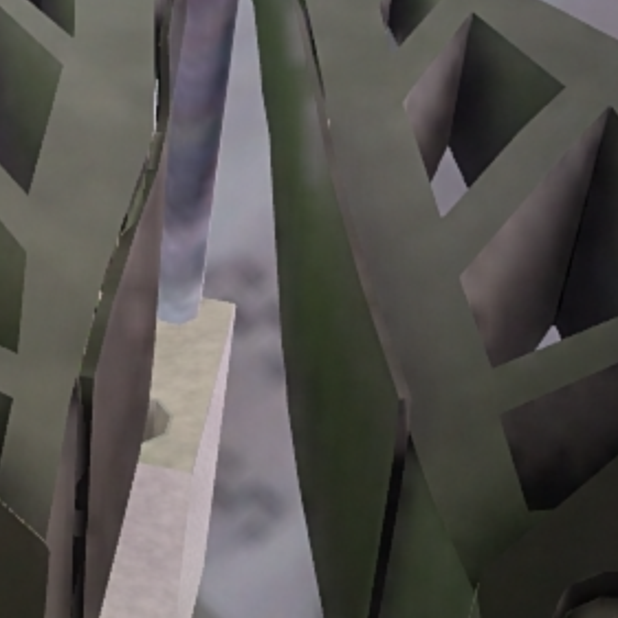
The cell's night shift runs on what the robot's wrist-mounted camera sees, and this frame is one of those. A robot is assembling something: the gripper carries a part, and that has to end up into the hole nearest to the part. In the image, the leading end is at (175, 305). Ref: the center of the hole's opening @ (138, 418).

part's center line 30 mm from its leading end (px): (204, 48)
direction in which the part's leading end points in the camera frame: [-0.03, 0.71, 0.70]
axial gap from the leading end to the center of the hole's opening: 18.0 mm
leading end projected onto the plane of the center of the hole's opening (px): (162, 440)
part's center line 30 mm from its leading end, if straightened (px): (200, 33)
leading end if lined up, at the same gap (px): (149, 284)
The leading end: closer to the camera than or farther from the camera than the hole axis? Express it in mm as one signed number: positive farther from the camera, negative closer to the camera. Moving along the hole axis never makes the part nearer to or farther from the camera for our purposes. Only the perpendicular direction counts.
-2.7
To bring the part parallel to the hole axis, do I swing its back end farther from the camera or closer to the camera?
farther
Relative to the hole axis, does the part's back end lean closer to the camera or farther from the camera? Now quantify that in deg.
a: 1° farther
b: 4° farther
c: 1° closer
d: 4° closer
d
